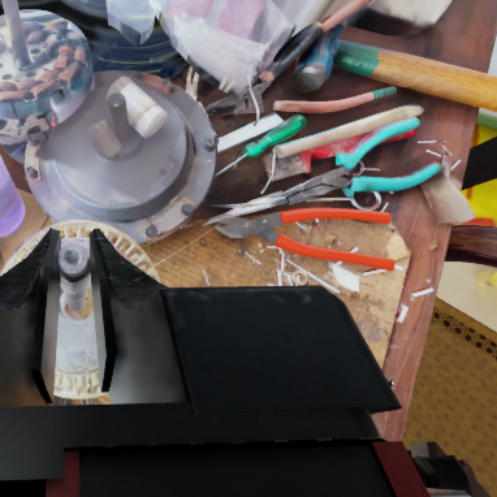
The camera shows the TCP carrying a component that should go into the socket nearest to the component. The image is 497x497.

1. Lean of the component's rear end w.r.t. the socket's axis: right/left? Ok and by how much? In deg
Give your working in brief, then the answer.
Leading end at [76, 301]
50 mm back along its center line: [75, 288]
If it were straight, that would be at [66, 299]
The difference has a component of 9.0 px right
At about 1.69 px/mm, that's 9.0 / 1.69 = 5.3 mm
Its rear end leans asin(5.3 / 50) = 6° that way, so its leading end points left
So: Right, 6°

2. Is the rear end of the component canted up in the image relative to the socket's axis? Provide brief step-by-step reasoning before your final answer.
Leading end at [76, 301]
50 mm back along its center line: [75, 288]
If it were straight, that would be at [66, 299]
The difference has a component of 11.2 px up in the image
At about 1.77 px/mm, that's 11.2 / 1.77 = 6.3 mm
Its rear end leans asin(6.3 / 50) = 7° that way, so its leading end points down in the image
So: Yes

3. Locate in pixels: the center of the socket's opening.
[76, 302]

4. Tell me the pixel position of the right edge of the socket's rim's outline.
[95, 302]

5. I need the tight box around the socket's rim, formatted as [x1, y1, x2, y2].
[58, 283, 95, 321]

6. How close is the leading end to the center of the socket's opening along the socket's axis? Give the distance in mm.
Unclear from nearly end-on: probably 0 to 11 mm. A side view would help.

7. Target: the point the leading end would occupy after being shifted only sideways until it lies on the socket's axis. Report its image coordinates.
[76, 302]

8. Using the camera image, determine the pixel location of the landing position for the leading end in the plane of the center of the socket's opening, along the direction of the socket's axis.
[77, 301]
